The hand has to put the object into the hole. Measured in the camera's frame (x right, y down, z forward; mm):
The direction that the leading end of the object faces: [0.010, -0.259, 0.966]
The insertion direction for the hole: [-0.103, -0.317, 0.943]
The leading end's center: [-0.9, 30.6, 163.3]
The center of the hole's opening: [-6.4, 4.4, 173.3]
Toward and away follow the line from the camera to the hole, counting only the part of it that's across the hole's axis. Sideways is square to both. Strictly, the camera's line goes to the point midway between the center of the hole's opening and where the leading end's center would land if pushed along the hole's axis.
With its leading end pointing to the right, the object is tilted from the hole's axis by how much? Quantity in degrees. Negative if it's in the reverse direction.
6
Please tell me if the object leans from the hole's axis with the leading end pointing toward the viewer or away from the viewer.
Away
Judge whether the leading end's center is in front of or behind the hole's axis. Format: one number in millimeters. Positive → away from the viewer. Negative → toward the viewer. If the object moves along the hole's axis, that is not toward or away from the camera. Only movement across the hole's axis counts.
21.9
